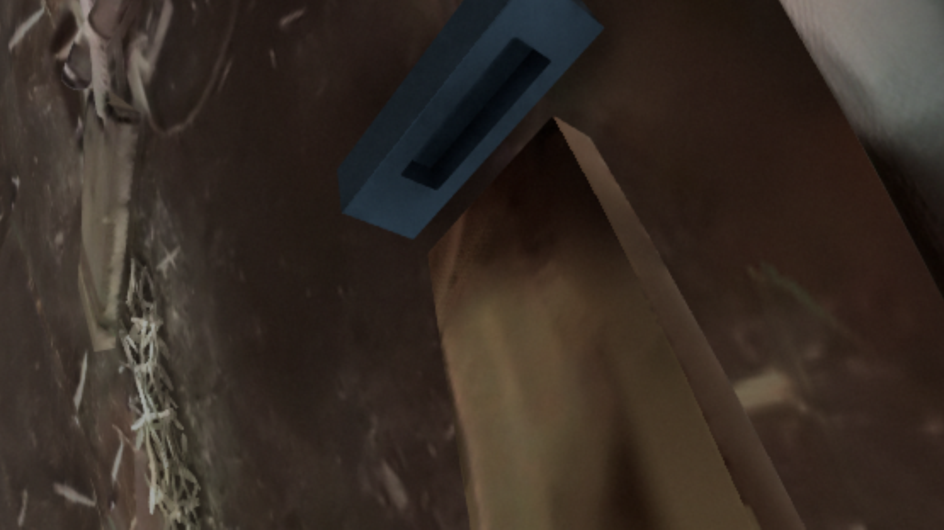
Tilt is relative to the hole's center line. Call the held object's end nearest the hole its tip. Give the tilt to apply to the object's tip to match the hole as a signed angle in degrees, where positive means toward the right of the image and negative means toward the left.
-4°
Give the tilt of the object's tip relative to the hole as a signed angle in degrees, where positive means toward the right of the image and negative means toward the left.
+4°
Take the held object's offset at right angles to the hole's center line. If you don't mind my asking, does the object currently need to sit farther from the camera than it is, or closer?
closer
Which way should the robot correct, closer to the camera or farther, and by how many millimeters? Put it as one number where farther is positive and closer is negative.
-2.4 mm
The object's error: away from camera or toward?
Away from the camera.
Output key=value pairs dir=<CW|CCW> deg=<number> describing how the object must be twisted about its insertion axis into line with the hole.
dir=CW deg=2
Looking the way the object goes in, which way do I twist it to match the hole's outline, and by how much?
Clockwise, 2°
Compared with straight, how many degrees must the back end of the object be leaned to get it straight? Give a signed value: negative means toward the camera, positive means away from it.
+5°
